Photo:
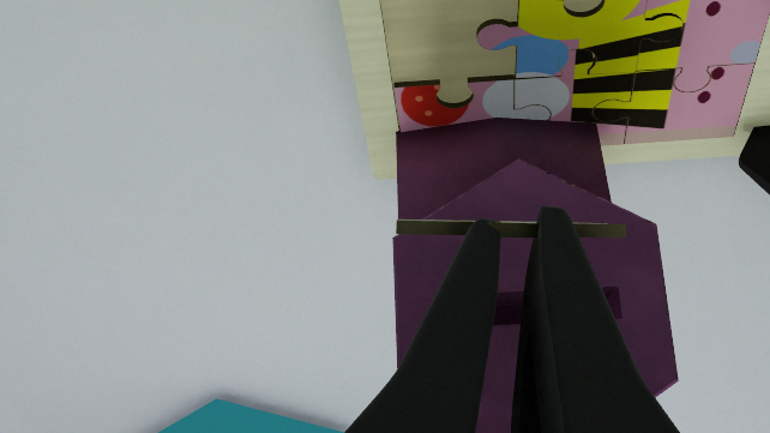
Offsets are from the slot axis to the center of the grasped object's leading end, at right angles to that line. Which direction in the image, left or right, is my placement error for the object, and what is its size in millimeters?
Left, 10.1 mm
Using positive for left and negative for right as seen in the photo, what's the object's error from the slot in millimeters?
+10.1 mm
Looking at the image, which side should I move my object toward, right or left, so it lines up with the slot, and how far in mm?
Right, 10.1 mm
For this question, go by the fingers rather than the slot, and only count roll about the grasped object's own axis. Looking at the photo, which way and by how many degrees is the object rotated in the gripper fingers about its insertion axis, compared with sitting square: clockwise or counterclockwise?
counterclockwise, 7°
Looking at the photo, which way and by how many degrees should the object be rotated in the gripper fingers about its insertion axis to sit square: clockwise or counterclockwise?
clockwise, 7°
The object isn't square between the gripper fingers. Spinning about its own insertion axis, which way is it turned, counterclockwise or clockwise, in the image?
counterclockwise
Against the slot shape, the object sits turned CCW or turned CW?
CW
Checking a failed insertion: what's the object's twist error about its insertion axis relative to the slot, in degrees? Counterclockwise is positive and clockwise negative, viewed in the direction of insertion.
-4°
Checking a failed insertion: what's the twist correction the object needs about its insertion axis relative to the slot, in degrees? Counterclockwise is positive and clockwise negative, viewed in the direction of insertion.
4°
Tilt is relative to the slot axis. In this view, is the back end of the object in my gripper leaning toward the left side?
No
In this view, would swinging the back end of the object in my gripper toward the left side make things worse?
No
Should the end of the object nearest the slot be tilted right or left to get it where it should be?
right
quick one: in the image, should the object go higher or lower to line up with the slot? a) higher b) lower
b
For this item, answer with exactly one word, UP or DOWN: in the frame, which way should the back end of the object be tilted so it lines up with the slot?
UP
